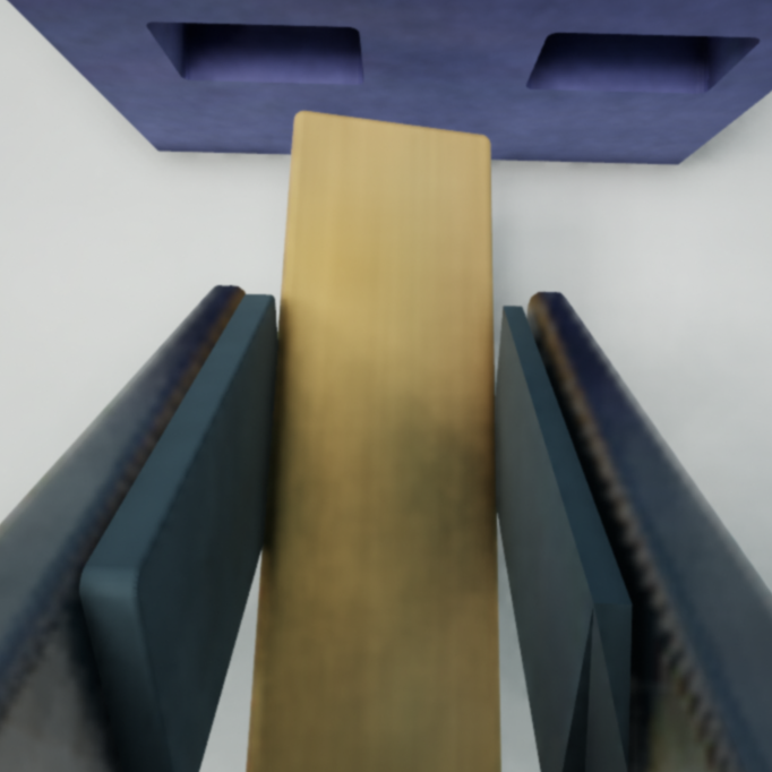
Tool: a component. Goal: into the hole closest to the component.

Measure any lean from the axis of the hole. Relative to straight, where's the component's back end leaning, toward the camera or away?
It's leaning toward the camera.
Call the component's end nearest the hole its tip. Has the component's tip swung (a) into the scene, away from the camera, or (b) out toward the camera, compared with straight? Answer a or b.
a
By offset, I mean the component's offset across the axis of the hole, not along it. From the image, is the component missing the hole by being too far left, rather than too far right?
No
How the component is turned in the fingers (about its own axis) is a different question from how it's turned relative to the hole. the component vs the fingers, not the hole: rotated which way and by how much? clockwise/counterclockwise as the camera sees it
clockwise, 11°
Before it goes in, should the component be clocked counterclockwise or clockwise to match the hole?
counterclockwise
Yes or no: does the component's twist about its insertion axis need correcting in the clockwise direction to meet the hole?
No
